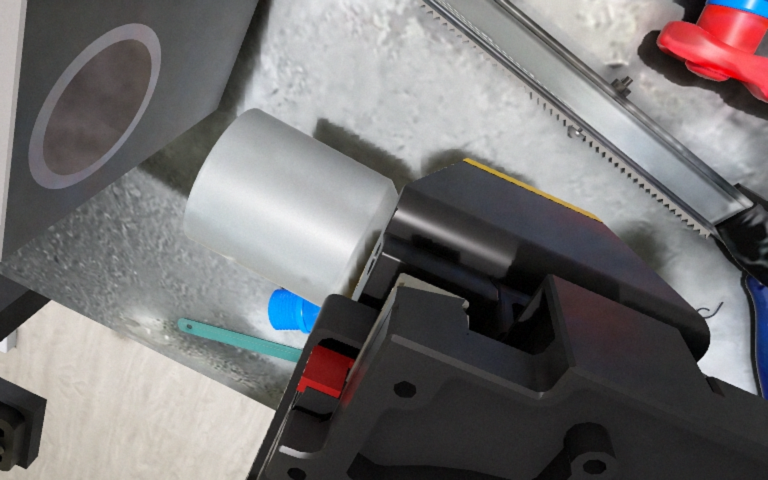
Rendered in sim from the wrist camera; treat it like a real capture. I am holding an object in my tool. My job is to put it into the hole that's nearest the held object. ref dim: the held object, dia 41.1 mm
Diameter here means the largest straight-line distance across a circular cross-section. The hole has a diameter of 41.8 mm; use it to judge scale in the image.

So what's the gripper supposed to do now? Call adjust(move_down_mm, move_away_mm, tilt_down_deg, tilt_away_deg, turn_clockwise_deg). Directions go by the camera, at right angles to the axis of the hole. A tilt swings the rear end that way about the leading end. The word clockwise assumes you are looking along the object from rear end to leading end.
adjust(2.8, -2.0, 4, 5, 0)

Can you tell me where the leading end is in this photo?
(225, 173)

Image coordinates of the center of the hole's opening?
(102, 109)

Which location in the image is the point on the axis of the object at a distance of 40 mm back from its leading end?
(350, 240)

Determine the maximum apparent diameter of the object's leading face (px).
147 px

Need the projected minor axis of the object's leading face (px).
44 px

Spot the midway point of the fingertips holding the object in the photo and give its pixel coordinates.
(454, 267)

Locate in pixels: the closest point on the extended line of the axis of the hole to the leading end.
(218, 181)

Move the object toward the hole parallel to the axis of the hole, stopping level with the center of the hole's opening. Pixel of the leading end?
(110, 102)
